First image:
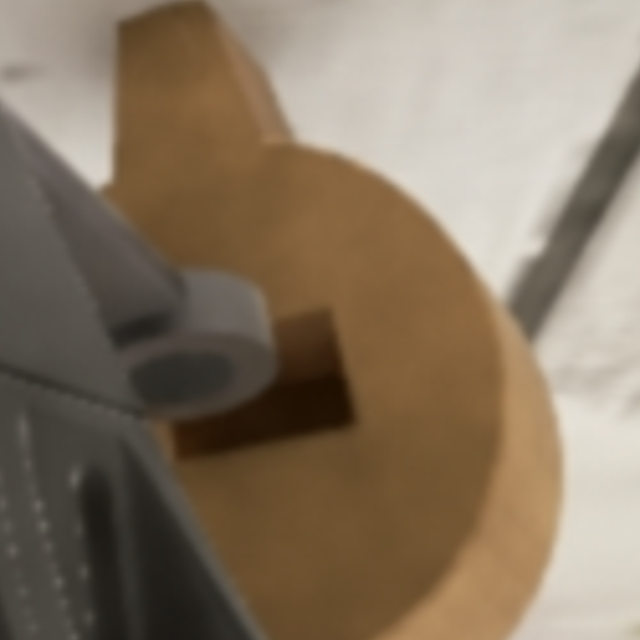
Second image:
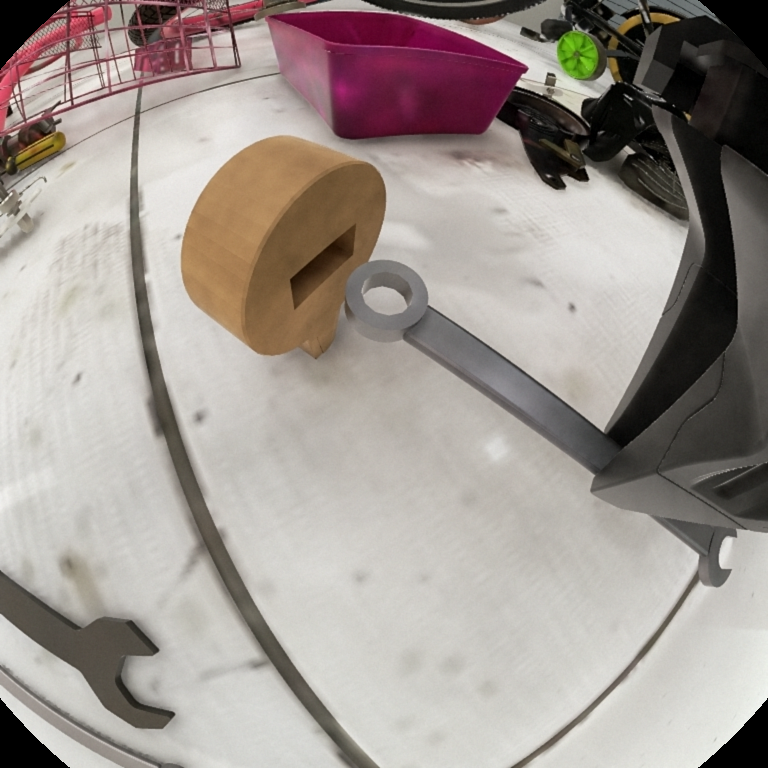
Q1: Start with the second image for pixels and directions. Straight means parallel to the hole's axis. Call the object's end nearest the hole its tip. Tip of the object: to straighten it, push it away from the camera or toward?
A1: Away
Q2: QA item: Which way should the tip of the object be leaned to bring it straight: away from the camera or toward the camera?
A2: The tip should be leaned 3° away from the camera.
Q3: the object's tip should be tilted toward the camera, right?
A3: no
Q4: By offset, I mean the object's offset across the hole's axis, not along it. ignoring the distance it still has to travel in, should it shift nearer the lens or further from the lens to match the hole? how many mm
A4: further from the lens, 2.5 mm
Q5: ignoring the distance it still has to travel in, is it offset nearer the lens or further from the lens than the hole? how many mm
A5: nearer the lens, 2.5 mm
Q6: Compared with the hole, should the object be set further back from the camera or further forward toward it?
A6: Further back
